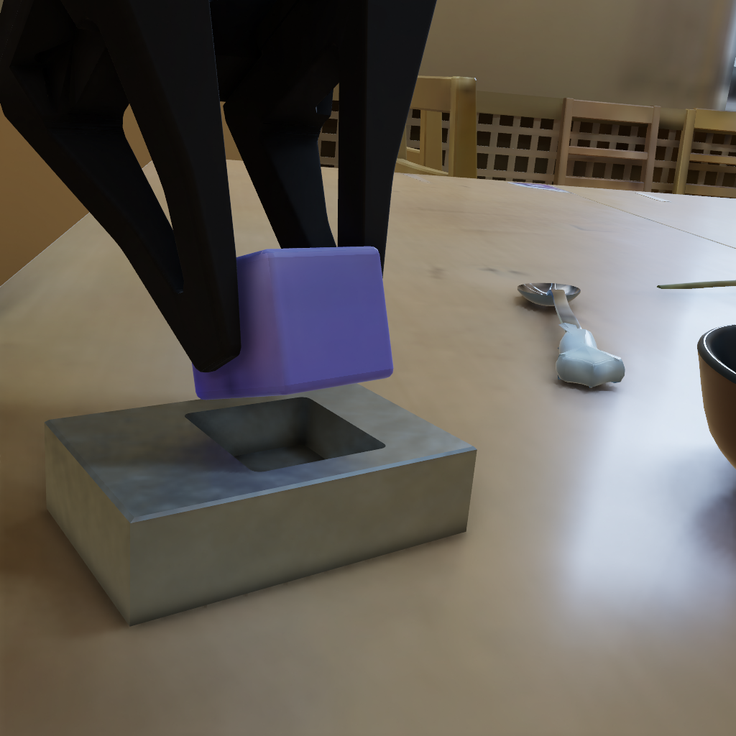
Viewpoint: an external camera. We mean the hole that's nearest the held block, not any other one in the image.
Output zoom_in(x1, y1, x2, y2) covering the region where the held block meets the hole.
zoom_in(100, 160, 470, 530)
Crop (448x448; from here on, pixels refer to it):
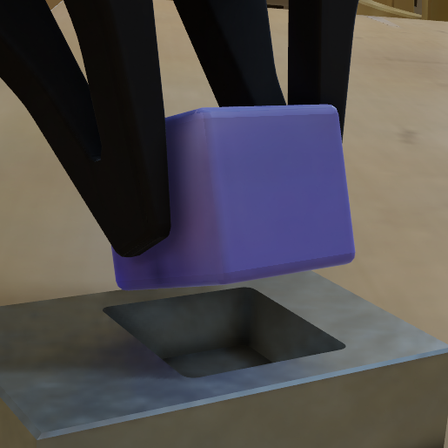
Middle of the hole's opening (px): [222, 327]
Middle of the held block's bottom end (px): [236, 277]
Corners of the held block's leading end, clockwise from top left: [113, 292], [247, 270], [360, 262], [222, 286]
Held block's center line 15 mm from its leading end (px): [224, 186]
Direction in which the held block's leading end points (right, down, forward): [0.12, 0.99, 0.03]
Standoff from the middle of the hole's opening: 9 mm
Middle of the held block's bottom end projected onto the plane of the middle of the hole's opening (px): [232, 326]
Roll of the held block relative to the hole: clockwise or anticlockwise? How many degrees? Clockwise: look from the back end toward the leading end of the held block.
8° anticlockwise
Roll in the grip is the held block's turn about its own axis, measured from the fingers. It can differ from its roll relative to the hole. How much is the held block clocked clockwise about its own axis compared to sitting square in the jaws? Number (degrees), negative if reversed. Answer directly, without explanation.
-8
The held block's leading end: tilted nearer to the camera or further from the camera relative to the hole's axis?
Nearer
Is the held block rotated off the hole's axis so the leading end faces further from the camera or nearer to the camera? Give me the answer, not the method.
Nearer
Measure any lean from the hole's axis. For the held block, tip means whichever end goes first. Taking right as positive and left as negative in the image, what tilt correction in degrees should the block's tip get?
-11°
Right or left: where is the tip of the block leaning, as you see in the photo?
right
